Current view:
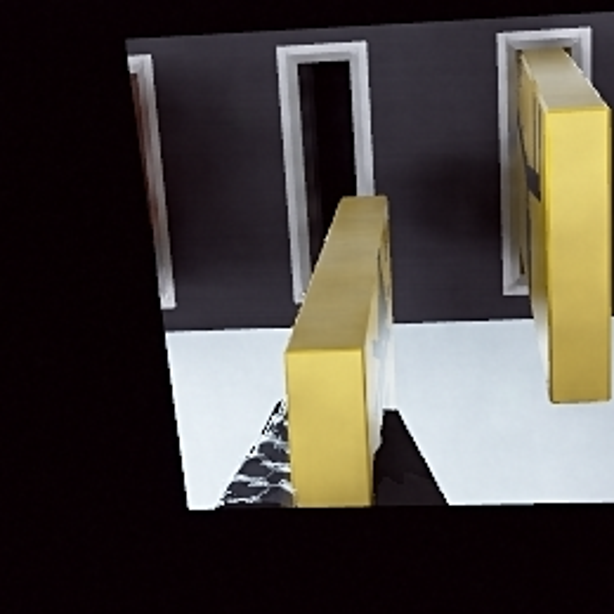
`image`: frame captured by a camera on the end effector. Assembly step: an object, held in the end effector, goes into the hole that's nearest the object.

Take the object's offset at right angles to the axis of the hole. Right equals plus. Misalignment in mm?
7.6 mm

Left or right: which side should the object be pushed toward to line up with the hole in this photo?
left

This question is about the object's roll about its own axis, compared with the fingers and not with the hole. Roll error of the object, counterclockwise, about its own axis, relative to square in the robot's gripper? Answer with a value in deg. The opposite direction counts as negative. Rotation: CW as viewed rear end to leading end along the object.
0

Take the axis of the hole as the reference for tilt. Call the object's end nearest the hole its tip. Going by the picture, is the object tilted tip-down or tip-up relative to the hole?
tip-down

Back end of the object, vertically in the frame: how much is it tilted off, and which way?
3°, up

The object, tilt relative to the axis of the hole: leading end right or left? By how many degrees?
1° left

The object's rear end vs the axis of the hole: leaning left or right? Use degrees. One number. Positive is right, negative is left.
1

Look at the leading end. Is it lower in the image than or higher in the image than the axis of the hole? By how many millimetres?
16.8 mm lower

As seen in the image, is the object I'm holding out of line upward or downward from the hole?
downward
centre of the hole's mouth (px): (329, 176)
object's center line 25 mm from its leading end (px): (362, 348)
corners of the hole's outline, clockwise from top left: (288, 58), (354, 54), (368, 289), (305, 292)
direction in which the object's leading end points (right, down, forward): [0.09, -0.26, 0.96]
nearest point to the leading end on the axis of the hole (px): (319, 196)
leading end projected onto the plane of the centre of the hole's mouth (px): (374, 280)
